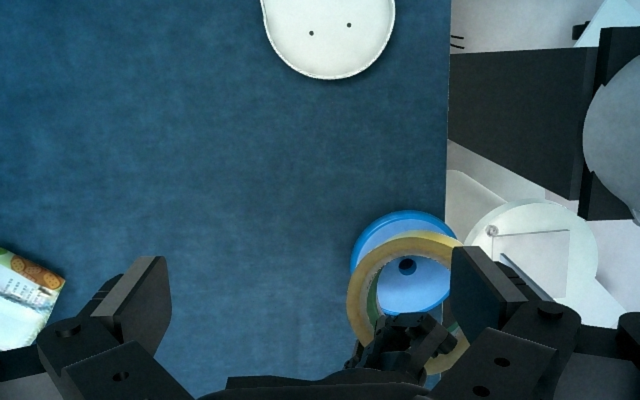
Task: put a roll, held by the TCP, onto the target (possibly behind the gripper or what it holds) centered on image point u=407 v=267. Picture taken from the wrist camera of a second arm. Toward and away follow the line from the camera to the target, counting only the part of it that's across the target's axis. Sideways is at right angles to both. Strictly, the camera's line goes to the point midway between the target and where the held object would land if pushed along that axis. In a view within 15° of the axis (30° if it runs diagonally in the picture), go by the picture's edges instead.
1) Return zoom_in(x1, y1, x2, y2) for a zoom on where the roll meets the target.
zoom_in(290, 150, 520, 380)
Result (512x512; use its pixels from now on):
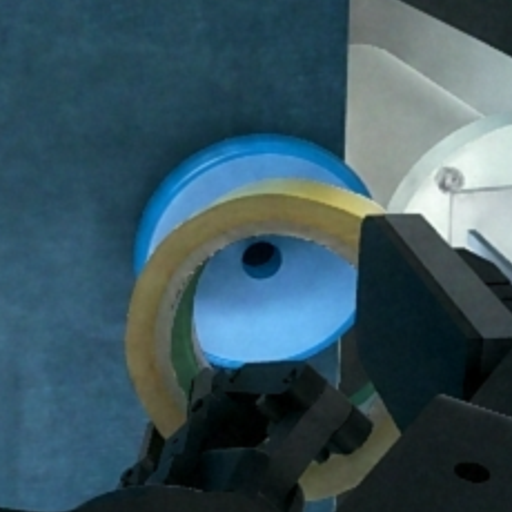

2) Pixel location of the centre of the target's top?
(262, 260)

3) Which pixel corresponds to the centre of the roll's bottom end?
(290, 315)

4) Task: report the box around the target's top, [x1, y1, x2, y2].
[142, 148, 381, 367]

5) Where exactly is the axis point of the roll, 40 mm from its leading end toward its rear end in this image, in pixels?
(278, 339)

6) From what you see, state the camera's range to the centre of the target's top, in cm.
47.2 cm

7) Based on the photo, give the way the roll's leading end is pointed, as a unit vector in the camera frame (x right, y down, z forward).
[0.30, -0.03, 0.95]

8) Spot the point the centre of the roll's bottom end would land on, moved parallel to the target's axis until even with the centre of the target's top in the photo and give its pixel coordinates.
(261, 261)

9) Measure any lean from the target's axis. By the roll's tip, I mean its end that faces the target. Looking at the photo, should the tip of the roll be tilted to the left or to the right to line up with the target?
To the left.

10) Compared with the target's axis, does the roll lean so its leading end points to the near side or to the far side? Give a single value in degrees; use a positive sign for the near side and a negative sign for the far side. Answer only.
-22

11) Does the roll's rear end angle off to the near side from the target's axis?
yes

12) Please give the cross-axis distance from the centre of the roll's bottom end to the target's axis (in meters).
0.0004 m
